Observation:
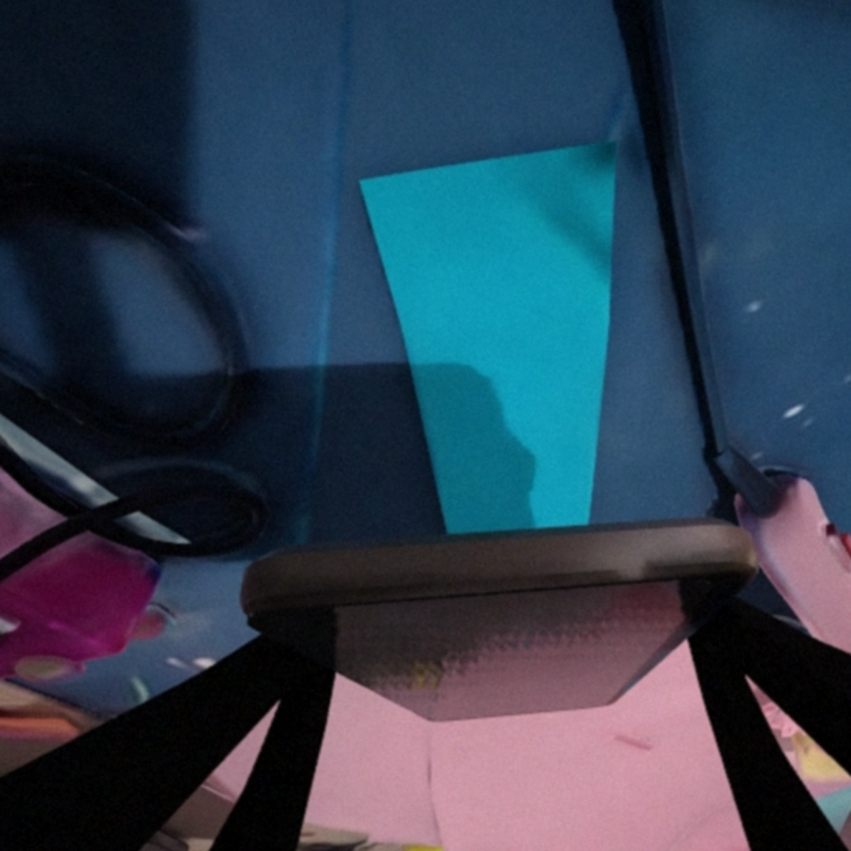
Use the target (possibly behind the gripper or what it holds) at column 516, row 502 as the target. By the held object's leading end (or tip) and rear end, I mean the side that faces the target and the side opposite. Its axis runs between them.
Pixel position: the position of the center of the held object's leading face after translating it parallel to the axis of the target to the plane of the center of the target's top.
(509, 520)
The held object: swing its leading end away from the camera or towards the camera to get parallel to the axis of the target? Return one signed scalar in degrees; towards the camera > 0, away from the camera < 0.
-17
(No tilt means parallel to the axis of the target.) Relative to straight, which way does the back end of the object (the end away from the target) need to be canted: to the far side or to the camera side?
Camera side
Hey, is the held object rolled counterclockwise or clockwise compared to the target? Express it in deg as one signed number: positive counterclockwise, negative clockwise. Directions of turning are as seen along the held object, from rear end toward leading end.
-1
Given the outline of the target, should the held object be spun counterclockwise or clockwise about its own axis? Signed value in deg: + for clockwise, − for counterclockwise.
-1
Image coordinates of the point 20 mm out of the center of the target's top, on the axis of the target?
(519, 548)
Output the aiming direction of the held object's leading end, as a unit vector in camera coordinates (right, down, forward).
[-0.09, -0.87, 0.48]
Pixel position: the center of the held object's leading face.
(516, 650)
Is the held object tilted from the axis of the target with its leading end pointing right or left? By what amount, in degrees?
1° left
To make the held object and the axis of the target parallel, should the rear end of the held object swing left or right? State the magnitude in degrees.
1° left
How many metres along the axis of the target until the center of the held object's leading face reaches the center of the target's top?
0.050 m
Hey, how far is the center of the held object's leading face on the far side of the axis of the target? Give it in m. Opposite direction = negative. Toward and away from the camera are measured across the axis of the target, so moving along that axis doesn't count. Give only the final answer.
0.009
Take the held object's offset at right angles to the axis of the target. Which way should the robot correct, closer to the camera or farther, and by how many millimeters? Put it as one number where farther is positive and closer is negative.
-9 mm
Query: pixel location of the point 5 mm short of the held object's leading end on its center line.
(517, 668)
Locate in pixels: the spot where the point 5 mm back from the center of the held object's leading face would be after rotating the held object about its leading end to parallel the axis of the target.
(517, 667)
